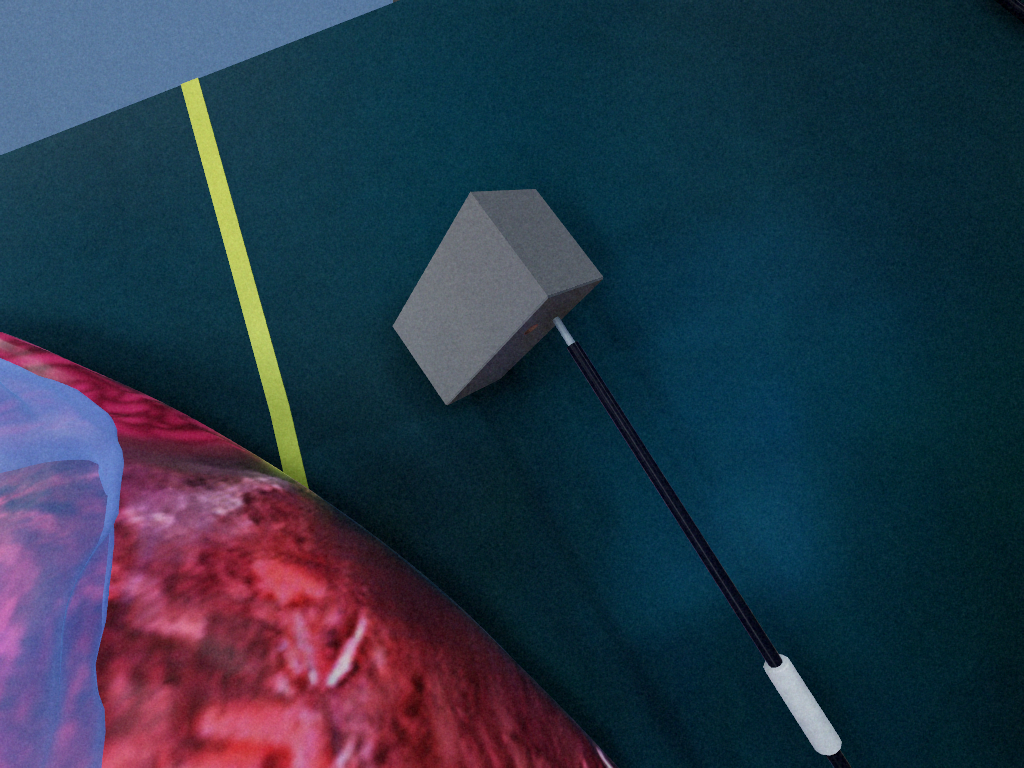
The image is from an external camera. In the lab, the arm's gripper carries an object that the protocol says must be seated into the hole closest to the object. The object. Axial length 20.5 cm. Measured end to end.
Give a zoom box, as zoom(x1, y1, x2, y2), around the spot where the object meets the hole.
zoom(500, 300, 620, 420)
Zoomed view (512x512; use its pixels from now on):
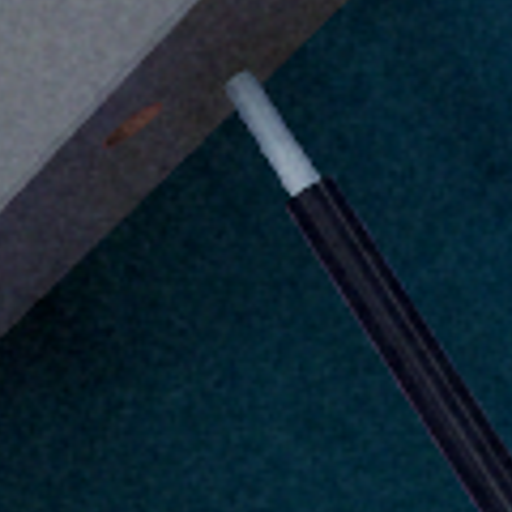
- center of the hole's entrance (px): (132, 125)
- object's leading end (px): (236, 79)
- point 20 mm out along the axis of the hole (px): (289, 340)
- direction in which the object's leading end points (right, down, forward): [-0.52, -0.85, 0.13]
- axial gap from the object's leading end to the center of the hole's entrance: 1.7 mm
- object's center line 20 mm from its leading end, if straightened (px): (395, 293)
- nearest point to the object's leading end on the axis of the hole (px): (145, 143)
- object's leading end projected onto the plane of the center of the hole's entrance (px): (223, 61)
